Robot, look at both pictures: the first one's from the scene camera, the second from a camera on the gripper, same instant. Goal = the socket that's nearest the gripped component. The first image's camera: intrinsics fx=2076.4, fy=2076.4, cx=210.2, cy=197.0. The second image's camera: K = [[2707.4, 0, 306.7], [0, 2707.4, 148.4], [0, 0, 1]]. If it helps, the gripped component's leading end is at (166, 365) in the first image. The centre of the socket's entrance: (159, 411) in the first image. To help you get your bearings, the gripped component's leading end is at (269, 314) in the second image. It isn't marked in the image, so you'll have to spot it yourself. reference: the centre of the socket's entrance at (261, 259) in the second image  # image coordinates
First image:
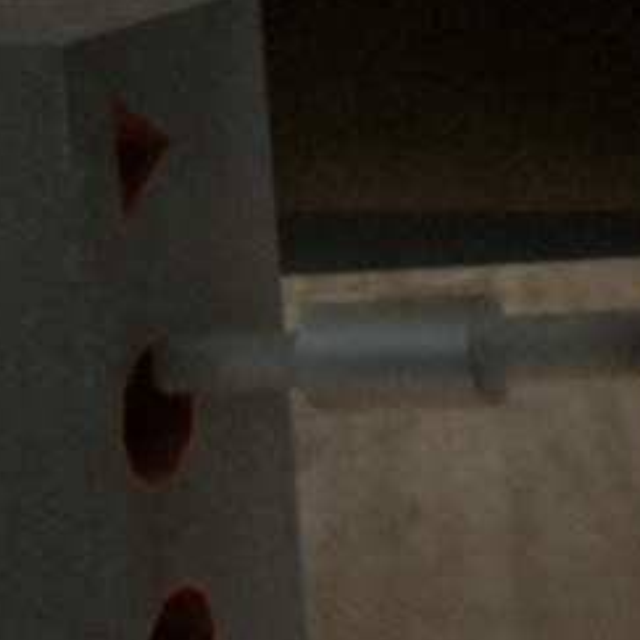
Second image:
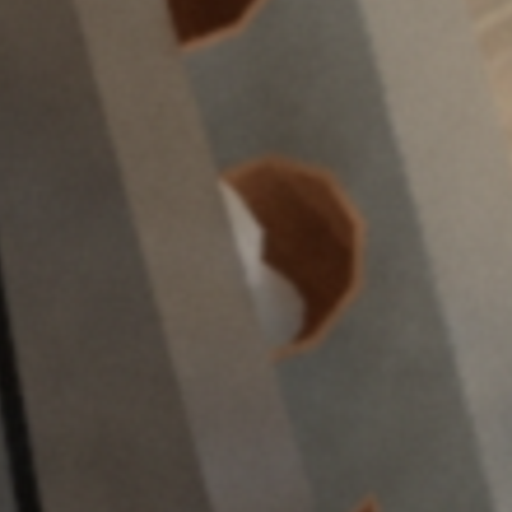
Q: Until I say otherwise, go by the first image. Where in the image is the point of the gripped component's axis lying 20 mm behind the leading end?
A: (374, 356)
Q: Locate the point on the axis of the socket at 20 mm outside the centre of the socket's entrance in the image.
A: (370, 430)
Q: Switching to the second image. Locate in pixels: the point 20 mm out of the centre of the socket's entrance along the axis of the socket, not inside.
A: (138, 142)
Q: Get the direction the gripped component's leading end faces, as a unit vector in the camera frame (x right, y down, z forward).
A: [0.29, 0.27, 0.92]
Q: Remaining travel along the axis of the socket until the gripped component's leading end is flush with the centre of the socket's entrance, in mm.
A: 1.1 mm
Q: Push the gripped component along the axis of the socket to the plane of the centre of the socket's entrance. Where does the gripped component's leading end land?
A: (274, 320)
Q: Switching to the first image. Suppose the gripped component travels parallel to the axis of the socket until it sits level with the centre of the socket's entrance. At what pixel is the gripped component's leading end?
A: (155, 364)
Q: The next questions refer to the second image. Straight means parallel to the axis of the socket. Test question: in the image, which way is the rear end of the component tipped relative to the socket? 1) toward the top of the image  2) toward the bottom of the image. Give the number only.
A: 2
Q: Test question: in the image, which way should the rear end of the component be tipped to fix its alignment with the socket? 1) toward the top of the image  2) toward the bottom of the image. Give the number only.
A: 1
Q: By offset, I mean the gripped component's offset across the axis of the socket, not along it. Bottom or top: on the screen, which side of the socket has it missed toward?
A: bottom
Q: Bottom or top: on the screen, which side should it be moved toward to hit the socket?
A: top
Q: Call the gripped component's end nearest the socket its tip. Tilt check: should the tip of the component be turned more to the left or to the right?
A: right
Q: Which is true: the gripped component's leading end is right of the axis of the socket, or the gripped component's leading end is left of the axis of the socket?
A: Right
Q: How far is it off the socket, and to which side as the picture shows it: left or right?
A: 0.9 mm to the right
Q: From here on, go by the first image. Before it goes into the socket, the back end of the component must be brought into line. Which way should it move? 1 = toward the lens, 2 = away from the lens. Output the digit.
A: 2
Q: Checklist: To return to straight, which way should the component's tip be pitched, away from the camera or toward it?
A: The tip should be pitched 3° toward the camera.
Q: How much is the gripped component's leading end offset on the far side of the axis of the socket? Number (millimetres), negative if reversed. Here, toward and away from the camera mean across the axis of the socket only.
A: -1.4
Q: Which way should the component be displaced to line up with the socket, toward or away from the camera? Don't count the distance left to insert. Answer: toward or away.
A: away
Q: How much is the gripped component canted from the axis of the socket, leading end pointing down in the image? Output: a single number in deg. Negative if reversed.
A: 6
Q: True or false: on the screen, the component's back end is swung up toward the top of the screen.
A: True
